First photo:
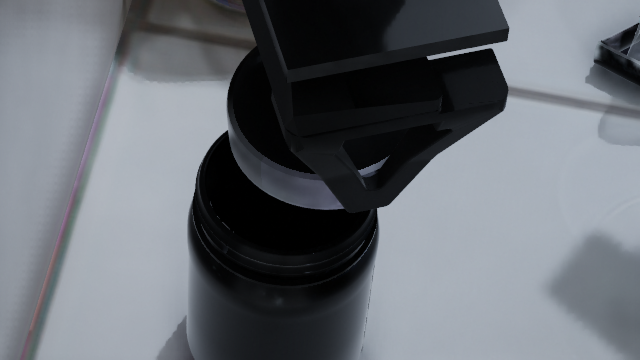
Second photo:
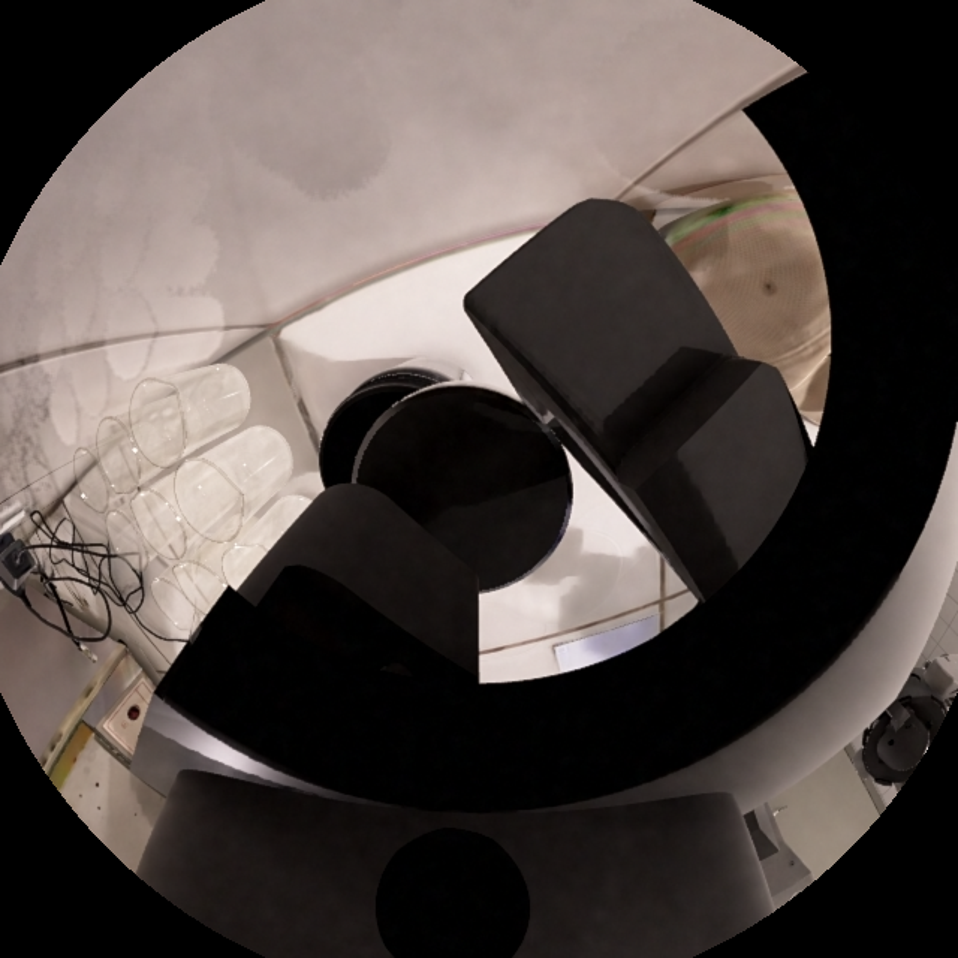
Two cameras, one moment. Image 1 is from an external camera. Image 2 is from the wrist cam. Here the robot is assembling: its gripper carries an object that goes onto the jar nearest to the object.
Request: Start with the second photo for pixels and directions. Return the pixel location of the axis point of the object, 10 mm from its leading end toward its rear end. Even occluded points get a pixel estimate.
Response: (461, 494)

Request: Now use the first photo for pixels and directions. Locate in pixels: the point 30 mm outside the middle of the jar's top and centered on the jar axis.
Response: (291, 126)

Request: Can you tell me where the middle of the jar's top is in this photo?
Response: (287, 182)

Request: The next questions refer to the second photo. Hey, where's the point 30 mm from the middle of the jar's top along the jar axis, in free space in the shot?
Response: (373, 514)

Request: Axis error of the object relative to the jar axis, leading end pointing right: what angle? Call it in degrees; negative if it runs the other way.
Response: 4

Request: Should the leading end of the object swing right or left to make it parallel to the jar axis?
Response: Left

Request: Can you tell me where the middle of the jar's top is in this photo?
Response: (396, 471)

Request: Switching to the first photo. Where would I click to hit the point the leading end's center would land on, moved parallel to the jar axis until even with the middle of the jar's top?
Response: (326, 137)

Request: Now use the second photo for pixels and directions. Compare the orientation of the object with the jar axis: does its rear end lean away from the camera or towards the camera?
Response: Towards

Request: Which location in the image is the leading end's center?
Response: (463, 483)

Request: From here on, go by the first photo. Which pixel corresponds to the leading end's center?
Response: (327, 129)

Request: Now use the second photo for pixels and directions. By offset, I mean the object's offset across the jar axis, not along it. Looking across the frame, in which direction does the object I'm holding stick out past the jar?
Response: To the right.

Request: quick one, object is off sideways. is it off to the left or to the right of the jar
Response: to the right

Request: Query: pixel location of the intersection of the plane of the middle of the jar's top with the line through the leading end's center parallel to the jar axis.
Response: (464, 477)

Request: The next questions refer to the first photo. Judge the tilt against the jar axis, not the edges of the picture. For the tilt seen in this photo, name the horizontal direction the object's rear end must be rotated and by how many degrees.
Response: Right, 5°

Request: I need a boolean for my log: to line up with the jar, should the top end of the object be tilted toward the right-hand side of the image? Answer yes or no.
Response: yes
